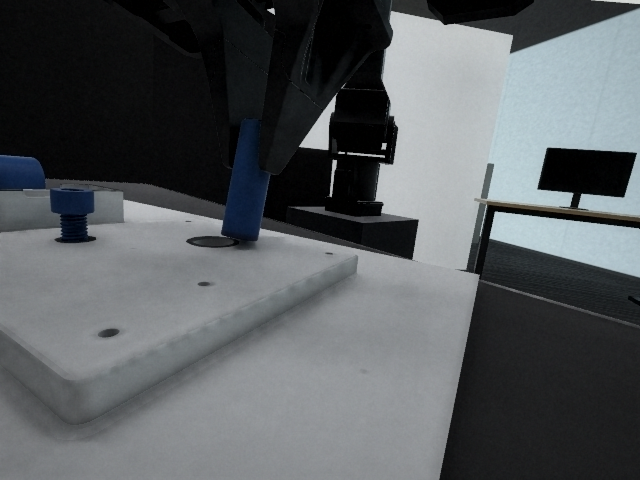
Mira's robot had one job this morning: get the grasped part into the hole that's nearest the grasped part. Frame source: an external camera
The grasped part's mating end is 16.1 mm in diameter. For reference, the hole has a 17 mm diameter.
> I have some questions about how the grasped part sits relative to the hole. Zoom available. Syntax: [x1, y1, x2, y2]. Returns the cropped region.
[100, 80, 320, 300]
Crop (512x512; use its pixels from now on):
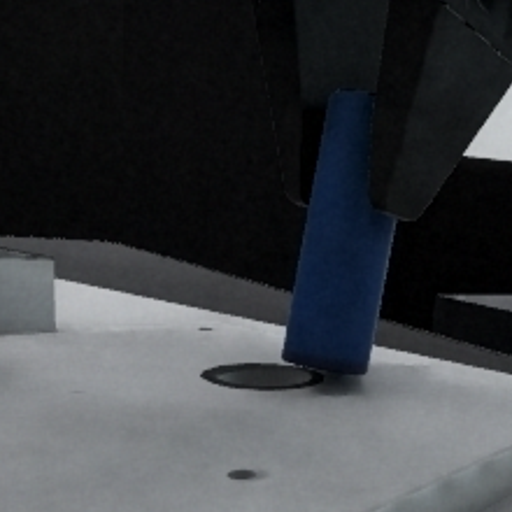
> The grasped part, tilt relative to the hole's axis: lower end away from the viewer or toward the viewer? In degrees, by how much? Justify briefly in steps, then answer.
If it were straight, the grasped part would be seen about 78° from end-on
It's seen about 86° from end-on
Its top leans 86 - 78 = 8° away from the viewer, so its lower end points toward the viewer
Answer: toward, 8°
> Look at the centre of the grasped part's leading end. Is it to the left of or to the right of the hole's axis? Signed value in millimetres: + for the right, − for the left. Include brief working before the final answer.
Lower end at [324, 367], hole at [264, 375]
Gap along the axis ≈ 2.2 mm
Pushed straight in, it lands at [323, 379]
Its miss has a component of 59.5 px to the right
Scale that way ≈ 5.53 px/mm
Offset = 59.5 / 5.53 = 10.8 mm
Answer: 10.8
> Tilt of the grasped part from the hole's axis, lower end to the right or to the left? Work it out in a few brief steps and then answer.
Lower end at [324, 367]
50 mm back along its center line: [372, 104]
If it were straight, that would be at [338, 89]
The difference has a component of 37.7 px to the right
At about 5.68 px/mm, that's 37.7 / 5.68 = 6.6 mm
Its top leans asin(6.6 / 50) = 8° that way, so its lower end points to the left
Answer: left
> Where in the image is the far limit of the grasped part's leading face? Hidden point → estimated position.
[322, 364]
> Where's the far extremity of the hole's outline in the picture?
[266, 365]
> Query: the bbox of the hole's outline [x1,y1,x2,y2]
[214, 365, 311, 386]
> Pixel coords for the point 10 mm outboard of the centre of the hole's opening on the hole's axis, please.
[266, 322]
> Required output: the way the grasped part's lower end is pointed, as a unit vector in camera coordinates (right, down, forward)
[-0.19, 0.98, 0.03]
